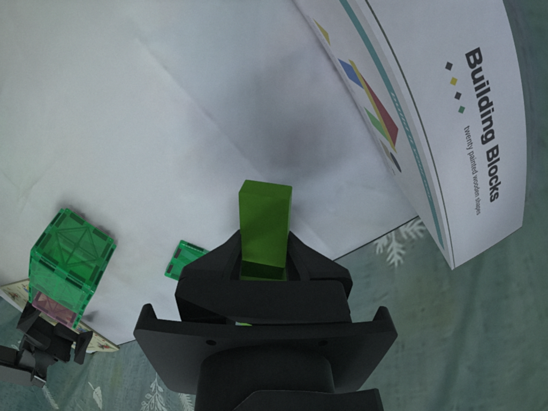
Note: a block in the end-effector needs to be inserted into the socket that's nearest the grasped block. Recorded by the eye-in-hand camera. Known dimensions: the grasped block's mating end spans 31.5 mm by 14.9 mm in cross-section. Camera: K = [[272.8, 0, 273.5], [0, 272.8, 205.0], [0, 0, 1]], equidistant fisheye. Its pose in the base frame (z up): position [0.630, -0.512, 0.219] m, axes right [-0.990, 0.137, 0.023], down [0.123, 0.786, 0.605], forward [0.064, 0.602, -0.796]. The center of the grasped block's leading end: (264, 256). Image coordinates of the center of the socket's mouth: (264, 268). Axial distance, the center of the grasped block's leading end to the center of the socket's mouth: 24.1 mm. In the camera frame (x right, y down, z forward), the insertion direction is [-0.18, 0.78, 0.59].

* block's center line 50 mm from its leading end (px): (269, 200)
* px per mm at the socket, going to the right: 1.3
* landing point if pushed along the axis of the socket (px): (259, 277)
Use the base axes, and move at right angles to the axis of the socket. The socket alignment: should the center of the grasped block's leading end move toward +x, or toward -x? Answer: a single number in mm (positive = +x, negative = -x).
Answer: -3.4
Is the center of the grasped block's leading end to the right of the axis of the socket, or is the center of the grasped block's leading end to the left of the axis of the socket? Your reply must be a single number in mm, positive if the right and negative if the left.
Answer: -1.8
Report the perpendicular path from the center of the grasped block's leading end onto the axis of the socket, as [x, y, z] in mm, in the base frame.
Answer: [-3.4, 1.1, -9.5]
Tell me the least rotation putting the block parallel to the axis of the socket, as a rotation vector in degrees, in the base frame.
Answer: [0, 0, -6]
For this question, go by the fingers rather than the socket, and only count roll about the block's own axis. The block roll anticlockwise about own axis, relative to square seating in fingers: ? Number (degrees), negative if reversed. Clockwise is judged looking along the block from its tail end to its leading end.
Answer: -11.5
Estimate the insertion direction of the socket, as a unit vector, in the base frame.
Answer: [0.32, 0.95, 0.00]
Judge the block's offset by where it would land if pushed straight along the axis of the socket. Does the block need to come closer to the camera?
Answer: No.
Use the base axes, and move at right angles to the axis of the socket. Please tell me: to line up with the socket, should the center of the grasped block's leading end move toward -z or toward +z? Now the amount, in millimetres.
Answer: -z, 9.5 mm
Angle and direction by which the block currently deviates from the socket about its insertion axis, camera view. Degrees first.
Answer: 11.3° clockwise
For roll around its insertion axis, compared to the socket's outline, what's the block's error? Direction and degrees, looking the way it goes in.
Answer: Clockwise 11.3°
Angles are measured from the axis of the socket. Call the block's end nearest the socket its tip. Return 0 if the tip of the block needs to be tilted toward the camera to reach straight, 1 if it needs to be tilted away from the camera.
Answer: 0
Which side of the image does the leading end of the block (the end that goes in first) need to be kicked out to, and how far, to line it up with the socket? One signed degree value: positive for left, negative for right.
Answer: 6.3°
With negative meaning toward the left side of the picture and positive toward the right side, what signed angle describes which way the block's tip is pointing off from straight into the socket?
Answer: +6.3°
